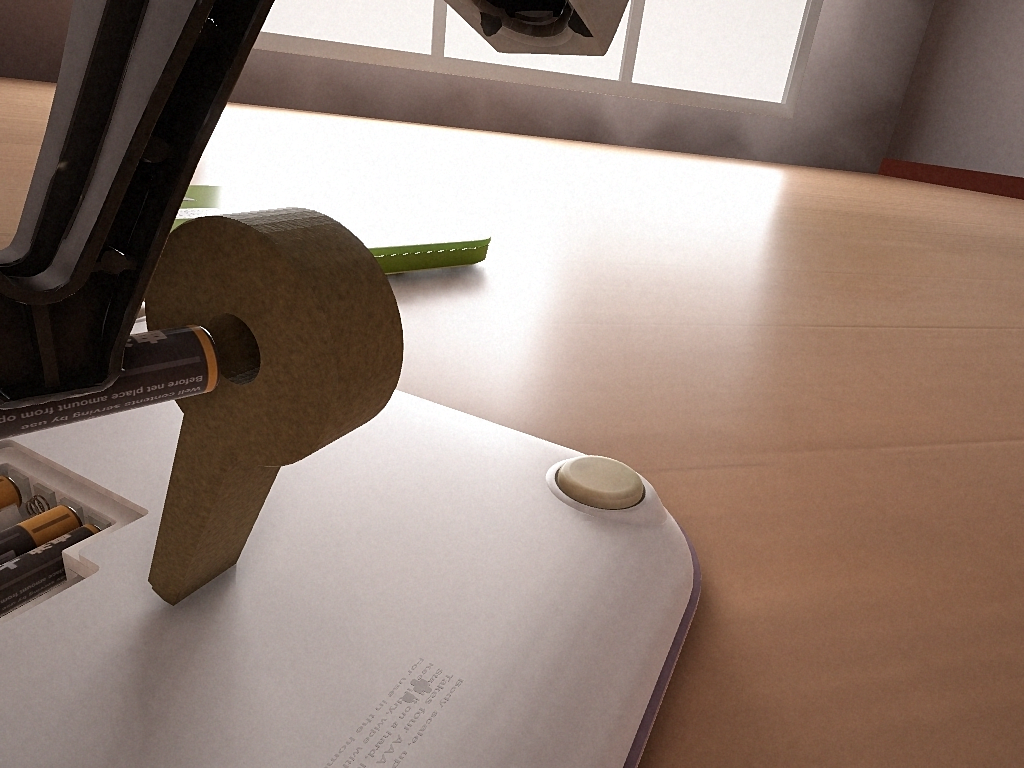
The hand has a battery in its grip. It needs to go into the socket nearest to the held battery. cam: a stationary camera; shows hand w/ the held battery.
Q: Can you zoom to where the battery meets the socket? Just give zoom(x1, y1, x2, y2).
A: zoom(100, 270, 340, 510)
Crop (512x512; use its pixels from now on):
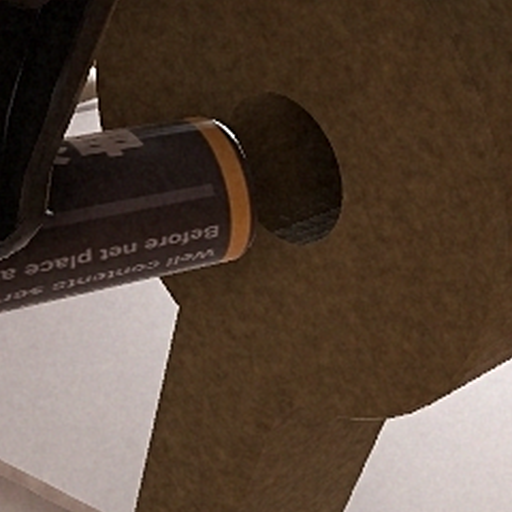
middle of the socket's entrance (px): (283,169)
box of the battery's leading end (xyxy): [192, 115, 263, 256]
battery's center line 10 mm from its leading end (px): (74,215)
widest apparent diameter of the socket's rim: 162 px
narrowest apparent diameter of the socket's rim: 104 px
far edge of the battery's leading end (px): (199,197)
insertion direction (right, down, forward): [0.44, -0.31, 0.84]
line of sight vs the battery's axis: 67.0 deg
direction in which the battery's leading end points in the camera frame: [0.65, -0.22, 0.73]
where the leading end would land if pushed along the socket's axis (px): (284,167)
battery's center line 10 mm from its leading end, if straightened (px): (97,229)

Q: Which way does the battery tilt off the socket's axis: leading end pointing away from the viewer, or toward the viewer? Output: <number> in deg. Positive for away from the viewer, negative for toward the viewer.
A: -12.8

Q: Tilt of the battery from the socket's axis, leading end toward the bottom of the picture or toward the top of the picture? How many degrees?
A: down, 7.2 deg

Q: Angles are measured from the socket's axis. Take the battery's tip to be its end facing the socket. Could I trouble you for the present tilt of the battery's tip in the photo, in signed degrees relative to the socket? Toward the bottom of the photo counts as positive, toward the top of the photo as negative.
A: +7.2°

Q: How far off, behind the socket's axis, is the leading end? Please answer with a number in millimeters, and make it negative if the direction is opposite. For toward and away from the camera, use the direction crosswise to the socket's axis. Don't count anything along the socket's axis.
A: -0.2
